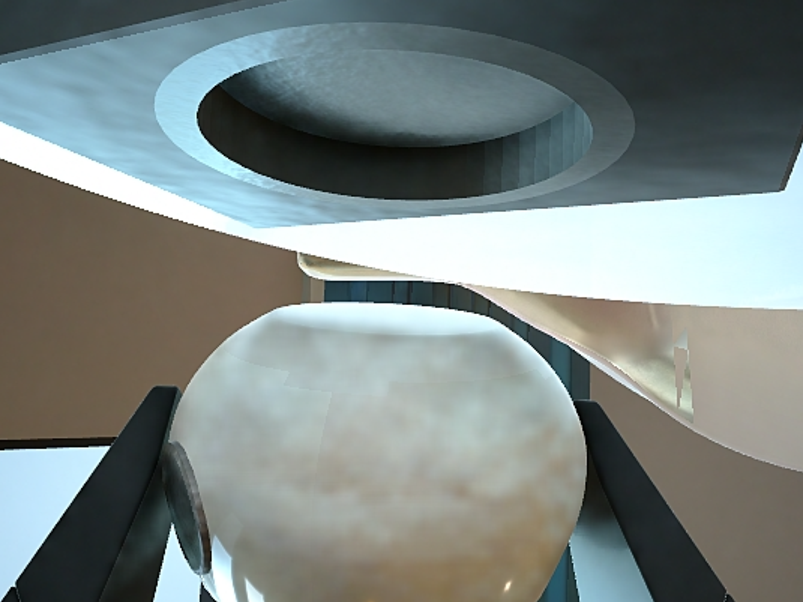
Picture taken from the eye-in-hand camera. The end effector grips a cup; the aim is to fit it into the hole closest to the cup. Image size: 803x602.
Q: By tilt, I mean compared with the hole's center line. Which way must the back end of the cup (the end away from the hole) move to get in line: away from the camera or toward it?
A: Toward it
